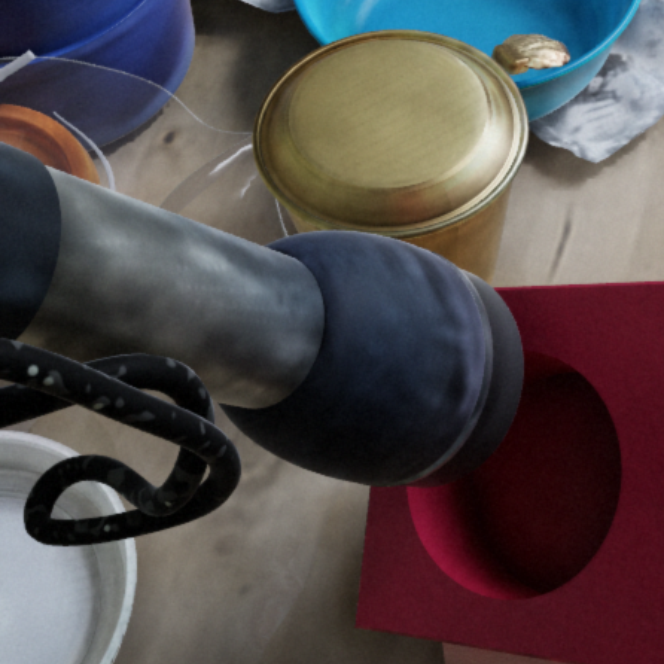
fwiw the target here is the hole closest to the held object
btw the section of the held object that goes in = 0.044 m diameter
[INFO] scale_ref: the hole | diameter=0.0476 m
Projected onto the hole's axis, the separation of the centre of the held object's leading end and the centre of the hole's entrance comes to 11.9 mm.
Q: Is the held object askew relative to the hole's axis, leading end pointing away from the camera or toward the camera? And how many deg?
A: 0°
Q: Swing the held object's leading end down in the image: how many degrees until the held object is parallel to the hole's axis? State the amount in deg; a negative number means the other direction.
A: 0
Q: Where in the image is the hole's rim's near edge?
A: (619, 502)
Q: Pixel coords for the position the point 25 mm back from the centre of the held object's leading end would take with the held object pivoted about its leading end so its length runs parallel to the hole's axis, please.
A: (347, 353)
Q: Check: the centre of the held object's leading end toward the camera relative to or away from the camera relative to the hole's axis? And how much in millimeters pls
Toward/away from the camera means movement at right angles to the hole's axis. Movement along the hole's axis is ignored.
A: 14.6 mm away
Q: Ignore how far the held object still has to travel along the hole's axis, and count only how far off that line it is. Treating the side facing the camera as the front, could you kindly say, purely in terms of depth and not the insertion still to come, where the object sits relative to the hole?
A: Behind it
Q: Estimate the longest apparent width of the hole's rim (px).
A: 250
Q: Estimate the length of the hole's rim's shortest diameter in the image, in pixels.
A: 213
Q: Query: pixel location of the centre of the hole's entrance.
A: (507, 473)
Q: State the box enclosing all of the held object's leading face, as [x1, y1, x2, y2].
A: [342, 268, 526, 488]
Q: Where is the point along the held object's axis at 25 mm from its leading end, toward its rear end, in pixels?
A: (347, 354)
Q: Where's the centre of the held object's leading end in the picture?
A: (429, 377)
